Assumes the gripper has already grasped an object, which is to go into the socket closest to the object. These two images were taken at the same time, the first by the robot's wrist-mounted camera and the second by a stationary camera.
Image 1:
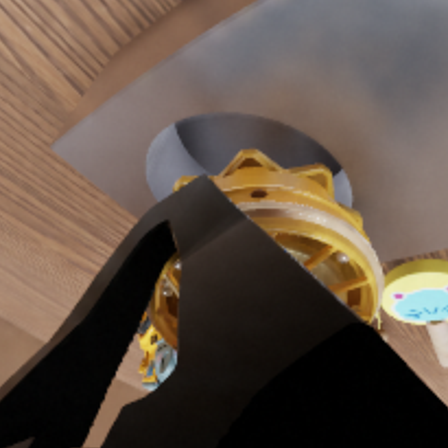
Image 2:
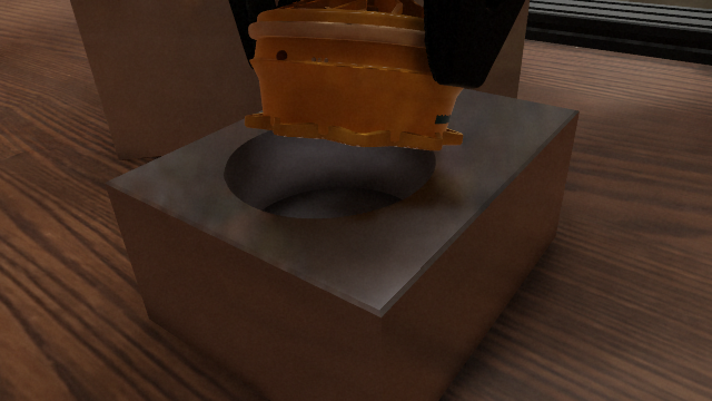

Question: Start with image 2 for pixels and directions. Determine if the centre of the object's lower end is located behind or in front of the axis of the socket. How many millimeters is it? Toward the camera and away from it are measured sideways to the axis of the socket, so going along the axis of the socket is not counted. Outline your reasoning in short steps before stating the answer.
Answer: Image 2: leading end at [353, 133], socket at [329, 160]
Image 1: leading end at [259, 237], socket at [245, 194]
Let g be the gap along the axis, d the offset away from image 2's camera, and s the offset to the right in image 2
s ≈ 6.3 mm
In image 2 it looks 5.9 mm out along the axis: 0.89 g + 0.46 d - 0.01 s = 5.9
In image 1 it looks 9.4 mm out along the axis: 0.79 g - 0.62 d + 0.03 s = 9.4
Solving: g = 8.7 mm, d = -3.8 mm
Answer: in front, 3.8 mm

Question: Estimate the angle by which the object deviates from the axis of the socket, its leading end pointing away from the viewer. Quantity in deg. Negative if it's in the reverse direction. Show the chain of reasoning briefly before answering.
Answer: If it were straight, the object would be seen about 66° from end-on
It's seen about 83° from end-on
Its rear end leans 83 - 66 = 17° away from the viewer, so its leading end points toward the viewer
Answer: -17

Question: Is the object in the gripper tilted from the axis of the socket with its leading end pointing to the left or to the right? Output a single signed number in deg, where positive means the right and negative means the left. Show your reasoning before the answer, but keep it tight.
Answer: Leading end at [353, 133]
20 mm back along its center line: [361, 46]
If it were straight, that would be at [349, 50]
The difference has a component of 12.2 px to the right
At about 4.46 px/mm, that's 12.2 / 4.46 = 2.7 mm
Its rear end leans asin(2.7 / 20) = 8° that way, so its leading end points to the left
Answer: -8
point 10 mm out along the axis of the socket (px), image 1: [236, 226]
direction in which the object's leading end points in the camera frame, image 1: [-0.06, -0.65, 0.75]
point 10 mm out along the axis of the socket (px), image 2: [327, 123]
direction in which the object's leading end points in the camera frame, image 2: [-0.08, 0.97, 0.24]
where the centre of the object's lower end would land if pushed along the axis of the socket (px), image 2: [355, 166]
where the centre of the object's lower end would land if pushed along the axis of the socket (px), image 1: [265, 210]
